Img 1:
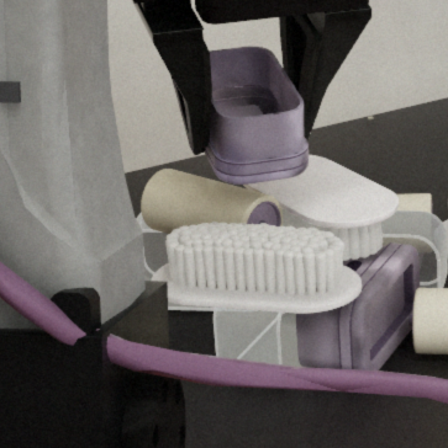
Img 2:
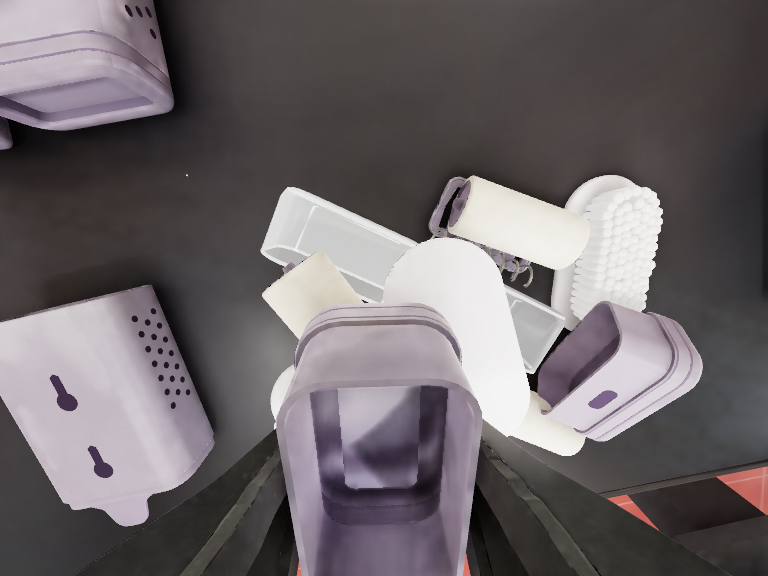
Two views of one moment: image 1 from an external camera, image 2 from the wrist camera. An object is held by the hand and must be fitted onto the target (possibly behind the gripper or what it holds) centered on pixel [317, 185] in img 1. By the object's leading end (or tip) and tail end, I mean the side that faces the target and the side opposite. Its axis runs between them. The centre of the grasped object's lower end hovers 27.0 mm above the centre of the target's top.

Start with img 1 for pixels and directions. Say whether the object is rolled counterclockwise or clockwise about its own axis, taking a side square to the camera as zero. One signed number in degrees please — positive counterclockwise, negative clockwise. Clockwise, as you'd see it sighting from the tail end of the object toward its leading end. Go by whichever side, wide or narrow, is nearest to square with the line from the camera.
+14
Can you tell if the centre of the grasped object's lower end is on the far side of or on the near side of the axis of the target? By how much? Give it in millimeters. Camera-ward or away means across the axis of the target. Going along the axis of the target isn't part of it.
12.6 mm to the near side
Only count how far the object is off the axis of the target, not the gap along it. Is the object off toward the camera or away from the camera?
toward the camera
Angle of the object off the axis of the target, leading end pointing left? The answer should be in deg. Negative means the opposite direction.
+2
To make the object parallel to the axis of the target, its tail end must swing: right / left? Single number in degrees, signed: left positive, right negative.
+2
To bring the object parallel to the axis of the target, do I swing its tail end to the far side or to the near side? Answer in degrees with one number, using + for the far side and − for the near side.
+7
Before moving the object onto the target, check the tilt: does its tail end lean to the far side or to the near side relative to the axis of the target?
near side
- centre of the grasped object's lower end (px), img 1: (247, 145)
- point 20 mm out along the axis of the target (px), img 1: (315, 145)
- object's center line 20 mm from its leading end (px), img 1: (246, 105)
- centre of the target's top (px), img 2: (460, 353)
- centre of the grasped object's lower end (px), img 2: (379, 408)
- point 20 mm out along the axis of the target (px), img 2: (476, 379)
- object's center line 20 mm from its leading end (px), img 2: (381, 465)
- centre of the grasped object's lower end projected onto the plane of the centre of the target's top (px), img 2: (379, 366)
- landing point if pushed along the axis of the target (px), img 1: (251, 200)
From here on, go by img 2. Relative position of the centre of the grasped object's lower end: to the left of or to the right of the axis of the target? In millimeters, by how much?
32.9 mm left
